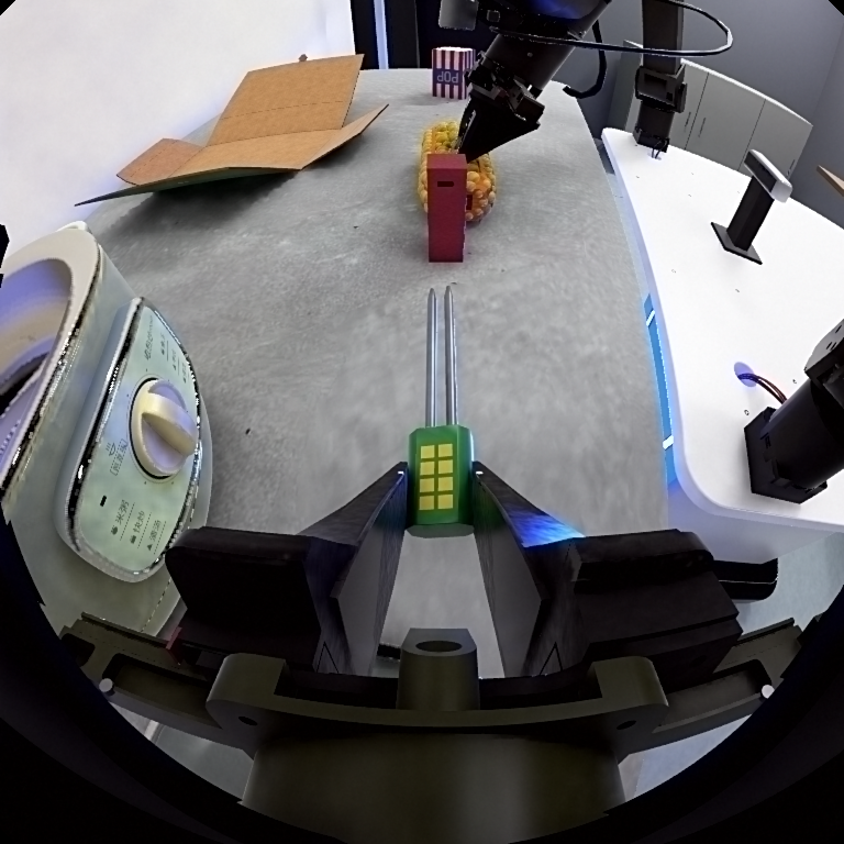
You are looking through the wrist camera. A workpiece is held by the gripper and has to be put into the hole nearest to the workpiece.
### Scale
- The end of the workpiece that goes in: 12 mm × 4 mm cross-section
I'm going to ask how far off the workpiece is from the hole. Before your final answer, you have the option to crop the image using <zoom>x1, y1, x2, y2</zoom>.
<zoom>270, 110, 540, 380</zoom>
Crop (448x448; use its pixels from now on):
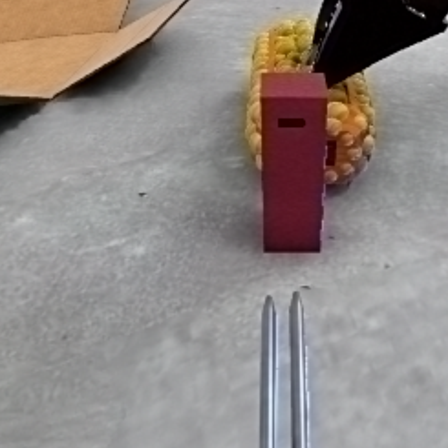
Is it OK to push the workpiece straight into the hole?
Not yet. Roll the workpiece 12 degrees clockwise, as seen from its rear end. Shift the workpiece 5 mm right and 2 mm away from the camera. Then push it straight in.
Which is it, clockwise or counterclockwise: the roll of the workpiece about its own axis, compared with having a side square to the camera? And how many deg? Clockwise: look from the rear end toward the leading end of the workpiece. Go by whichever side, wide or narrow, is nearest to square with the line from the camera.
counterclockwise, 11 degrees
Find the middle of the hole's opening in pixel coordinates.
(290, 122)
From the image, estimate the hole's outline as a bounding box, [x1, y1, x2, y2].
[275, 118, 305, 127]
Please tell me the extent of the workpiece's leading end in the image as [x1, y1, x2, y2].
[264, 289, 300, 300]
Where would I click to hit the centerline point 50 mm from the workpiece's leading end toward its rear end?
(283, 425)
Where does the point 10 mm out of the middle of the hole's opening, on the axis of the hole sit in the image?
(291, 133)
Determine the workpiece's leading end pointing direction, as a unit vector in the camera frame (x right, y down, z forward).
[0.02, -0.85, 0.52]
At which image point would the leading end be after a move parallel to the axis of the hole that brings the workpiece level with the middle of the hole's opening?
(278, 119)
